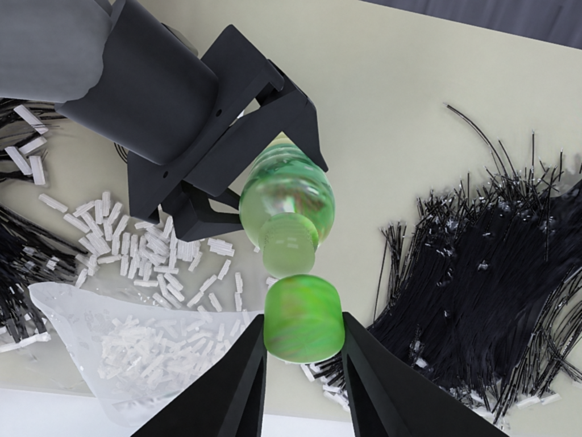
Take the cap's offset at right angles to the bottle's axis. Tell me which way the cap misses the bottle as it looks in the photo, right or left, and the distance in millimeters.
Right, 5.0 millimeters
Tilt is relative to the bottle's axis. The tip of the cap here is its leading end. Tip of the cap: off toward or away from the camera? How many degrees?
Toward, 11°
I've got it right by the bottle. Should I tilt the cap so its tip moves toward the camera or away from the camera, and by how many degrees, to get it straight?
Tip away from the camera, 11°
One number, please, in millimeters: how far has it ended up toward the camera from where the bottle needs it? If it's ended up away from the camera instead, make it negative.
-7.3 mm
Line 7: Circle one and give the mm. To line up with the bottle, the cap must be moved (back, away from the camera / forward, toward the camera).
Forward, toward the camera, 7.3 mm
